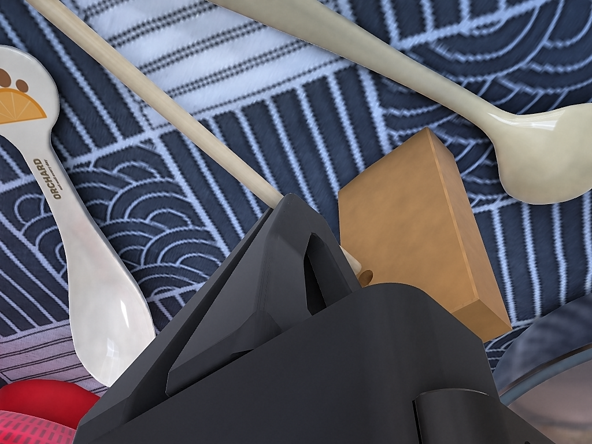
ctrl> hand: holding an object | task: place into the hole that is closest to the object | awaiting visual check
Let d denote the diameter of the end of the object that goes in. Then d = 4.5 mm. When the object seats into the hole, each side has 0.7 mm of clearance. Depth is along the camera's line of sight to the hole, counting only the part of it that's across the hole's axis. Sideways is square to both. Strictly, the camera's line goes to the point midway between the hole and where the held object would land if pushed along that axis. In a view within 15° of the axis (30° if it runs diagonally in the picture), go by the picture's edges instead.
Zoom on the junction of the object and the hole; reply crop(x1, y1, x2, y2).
crop(310, 220, 410, 320)
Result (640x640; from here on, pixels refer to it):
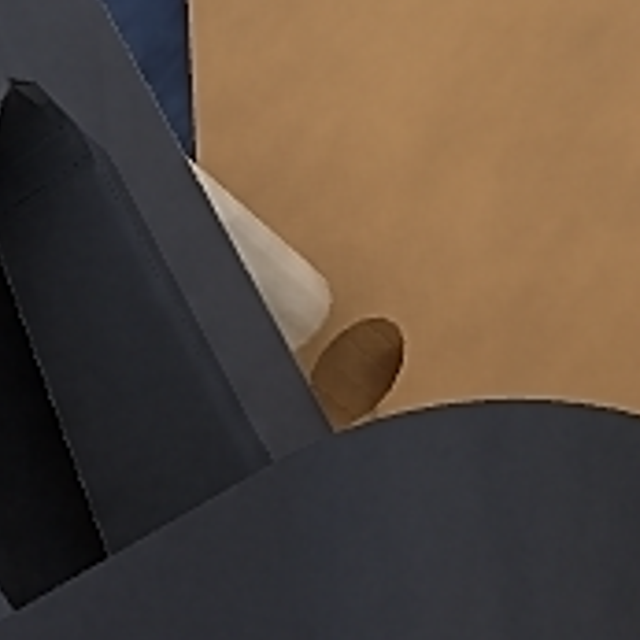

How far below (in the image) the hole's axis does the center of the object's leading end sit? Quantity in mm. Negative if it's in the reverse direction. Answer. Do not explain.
-0.3

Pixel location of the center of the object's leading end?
(302, 321)

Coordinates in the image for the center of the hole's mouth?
(354, 372)

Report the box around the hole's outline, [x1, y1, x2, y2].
[304, 318, 405, 426]

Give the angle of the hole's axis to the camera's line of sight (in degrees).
53°

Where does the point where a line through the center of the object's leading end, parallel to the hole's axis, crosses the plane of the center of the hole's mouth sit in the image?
(357, 365)
